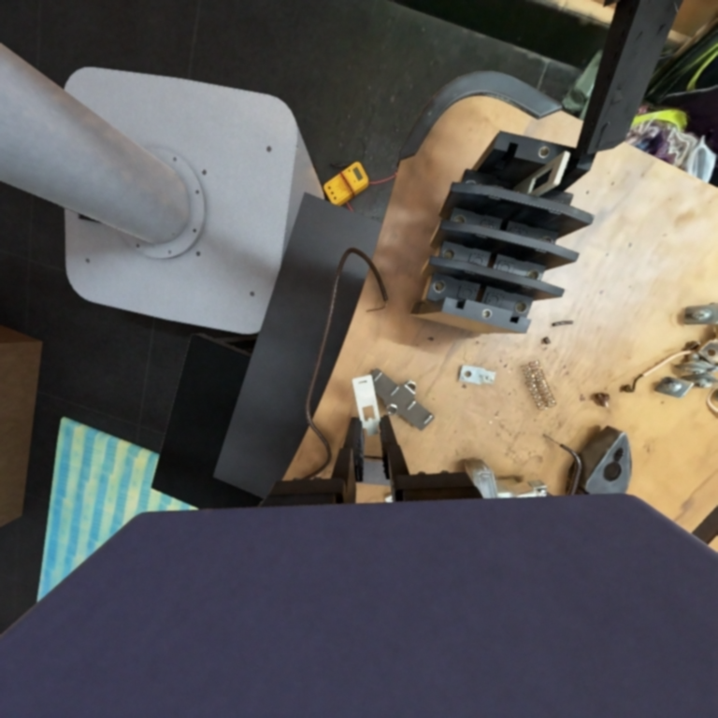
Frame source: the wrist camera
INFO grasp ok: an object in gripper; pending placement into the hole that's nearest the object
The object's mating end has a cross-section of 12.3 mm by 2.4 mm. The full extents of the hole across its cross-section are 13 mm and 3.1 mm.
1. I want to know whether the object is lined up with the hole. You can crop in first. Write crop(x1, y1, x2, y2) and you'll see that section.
crop(320, 360, 440, 480)
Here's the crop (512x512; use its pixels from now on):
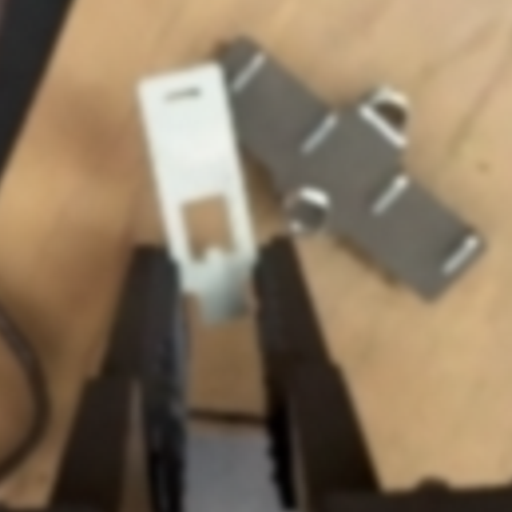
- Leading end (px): [225, 318]
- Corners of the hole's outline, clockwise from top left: [181, 407], [267, 414], [268, 427], [180, 419]
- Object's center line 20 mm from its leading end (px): [201, 195]
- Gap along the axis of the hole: 13 mm
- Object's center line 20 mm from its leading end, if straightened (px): [232, 192]
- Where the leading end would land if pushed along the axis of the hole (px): [220, 395]
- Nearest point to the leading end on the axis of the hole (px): [228, 337]

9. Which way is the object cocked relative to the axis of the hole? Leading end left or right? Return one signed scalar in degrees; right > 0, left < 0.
13

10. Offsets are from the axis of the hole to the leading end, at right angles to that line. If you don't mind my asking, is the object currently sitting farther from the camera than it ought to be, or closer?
farther

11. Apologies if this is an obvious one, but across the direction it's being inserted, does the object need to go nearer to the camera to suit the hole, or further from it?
nearer

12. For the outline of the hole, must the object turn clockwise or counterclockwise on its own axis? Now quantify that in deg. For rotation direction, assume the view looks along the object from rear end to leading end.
11 degrees clockwise

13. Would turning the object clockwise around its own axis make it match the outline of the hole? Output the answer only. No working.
Yes
